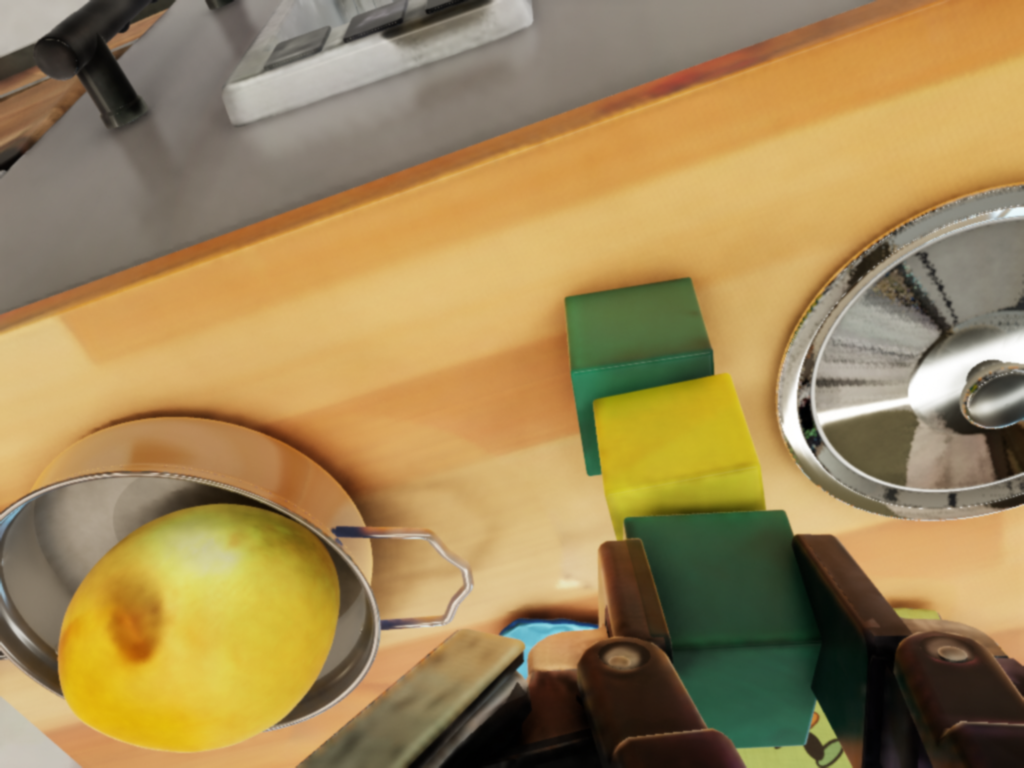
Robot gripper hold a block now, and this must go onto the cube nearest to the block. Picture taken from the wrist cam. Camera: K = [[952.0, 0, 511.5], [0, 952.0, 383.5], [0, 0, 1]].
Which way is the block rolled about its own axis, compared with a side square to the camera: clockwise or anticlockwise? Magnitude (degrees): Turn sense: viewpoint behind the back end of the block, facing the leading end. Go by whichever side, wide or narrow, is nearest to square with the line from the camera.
13 degrees clockwise
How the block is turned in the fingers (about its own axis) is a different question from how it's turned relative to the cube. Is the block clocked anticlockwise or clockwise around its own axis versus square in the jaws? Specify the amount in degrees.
1 degree anticlockwise
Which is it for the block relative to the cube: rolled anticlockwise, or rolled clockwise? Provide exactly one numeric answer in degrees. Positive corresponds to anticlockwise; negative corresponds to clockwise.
-10
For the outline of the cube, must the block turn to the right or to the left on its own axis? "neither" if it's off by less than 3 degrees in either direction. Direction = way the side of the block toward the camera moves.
Left
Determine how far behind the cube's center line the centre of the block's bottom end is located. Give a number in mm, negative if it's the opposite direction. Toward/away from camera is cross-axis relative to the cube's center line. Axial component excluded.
2.7
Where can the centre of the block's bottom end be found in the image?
(698,566)
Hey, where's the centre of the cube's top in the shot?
(693,538)
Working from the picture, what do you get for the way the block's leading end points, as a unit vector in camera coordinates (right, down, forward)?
[-0.02, -0.60, 0.80]
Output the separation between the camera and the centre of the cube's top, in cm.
18.7 cm
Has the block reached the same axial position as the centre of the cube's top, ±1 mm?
No
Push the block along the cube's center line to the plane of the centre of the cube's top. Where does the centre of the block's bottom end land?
(694,548)
